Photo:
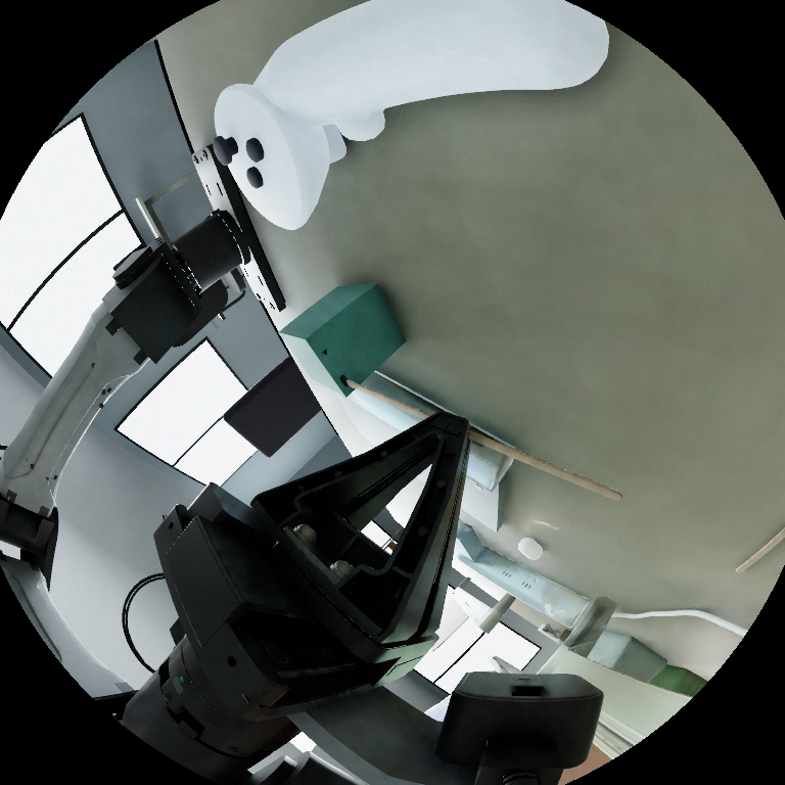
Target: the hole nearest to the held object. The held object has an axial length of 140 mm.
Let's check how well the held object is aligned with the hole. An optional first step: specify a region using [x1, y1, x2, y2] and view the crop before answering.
[290, 350, 400, 460]
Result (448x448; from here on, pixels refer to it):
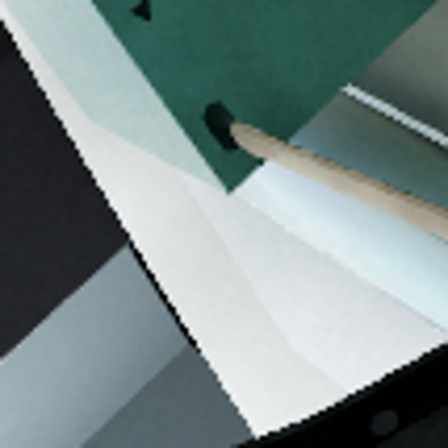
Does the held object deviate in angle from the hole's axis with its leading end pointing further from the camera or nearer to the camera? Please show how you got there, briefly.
Leading end at (234, 133)
30 mm back along its center line: (388, 198)
If it were straight, that would be at (366, 191)
The difference has a component of 24.4 px further from the camera
At about 6.48 px/mm, that's 24.4 / 6.48 = 3.8 mm
Its rear end leans asin(3.8 / 30) = 7° that way, so its leading end points nearer to the camera
Answer: Nearer
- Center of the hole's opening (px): (223, 126)
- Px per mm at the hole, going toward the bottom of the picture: 7.3
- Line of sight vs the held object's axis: 41°
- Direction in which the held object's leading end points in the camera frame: [-0.71, -0.28, 0.65]
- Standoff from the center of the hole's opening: 3.1 mm
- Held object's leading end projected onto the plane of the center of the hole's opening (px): (223, 128)
